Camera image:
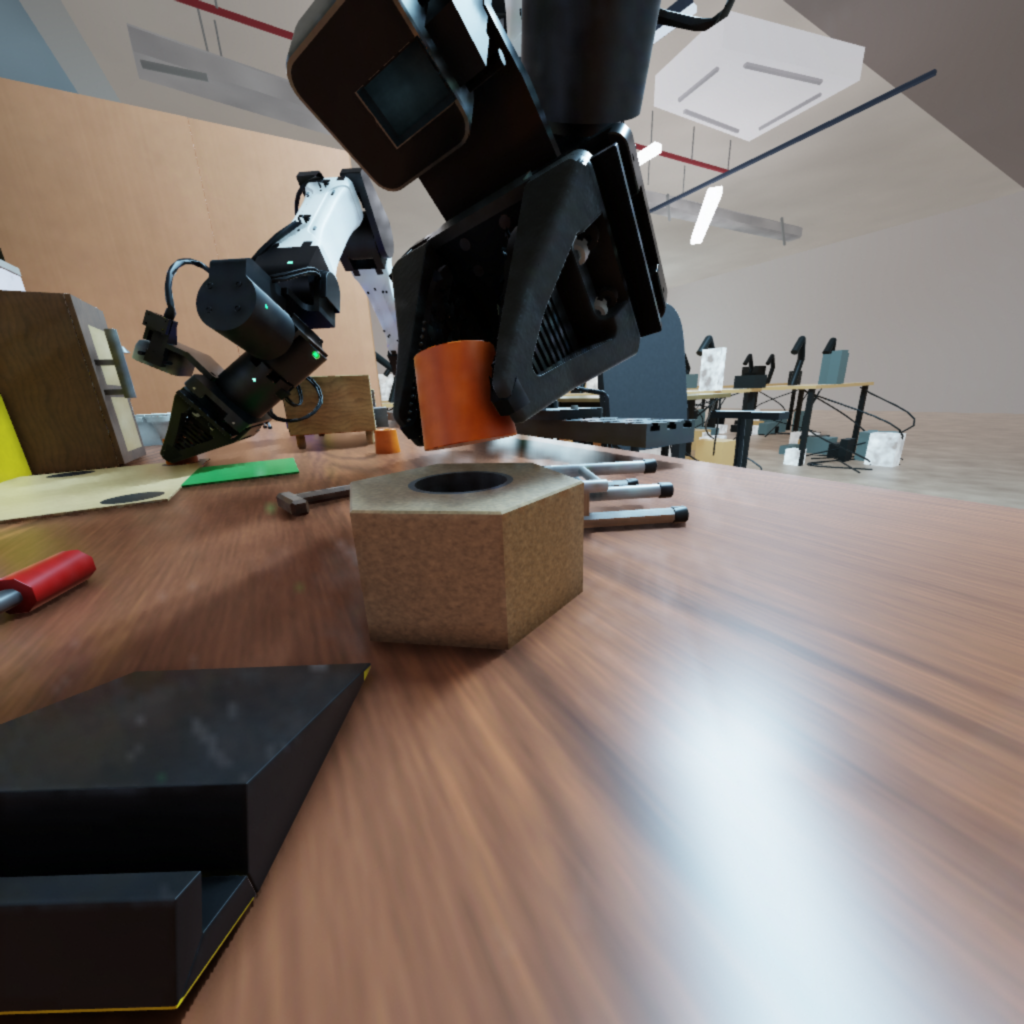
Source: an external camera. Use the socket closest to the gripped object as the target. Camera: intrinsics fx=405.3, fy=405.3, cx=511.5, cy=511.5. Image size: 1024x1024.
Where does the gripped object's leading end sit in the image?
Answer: (471, 442)

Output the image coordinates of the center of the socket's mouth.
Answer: (461, 481)

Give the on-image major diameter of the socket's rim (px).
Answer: 92 px

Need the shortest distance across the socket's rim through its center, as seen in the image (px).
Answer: 19 px

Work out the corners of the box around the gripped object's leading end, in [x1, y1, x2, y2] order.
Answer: [424, 434, 517, 451]

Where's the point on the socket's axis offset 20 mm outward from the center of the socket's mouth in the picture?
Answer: (456, 420)

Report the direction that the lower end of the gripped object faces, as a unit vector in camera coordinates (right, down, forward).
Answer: [0.18, 0.97, 0.15]

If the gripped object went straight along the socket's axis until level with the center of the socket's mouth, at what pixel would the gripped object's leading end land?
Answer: (474, 483)

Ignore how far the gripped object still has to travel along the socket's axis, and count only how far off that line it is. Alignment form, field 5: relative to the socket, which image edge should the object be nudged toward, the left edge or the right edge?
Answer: Left edge

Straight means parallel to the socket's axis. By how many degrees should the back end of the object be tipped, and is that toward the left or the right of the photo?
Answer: 7°, toward the right.

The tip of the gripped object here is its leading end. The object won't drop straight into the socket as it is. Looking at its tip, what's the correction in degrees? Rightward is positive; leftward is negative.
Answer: -7°

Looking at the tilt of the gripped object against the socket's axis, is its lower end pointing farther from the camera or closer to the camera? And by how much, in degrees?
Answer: closer, 9 degrees

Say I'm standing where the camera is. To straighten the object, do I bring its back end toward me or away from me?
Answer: Toward

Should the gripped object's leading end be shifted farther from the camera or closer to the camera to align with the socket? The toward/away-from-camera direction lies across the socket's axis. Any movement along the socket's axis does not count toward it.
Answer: farther

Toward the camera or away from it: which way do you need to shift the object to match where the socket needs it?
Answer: Away
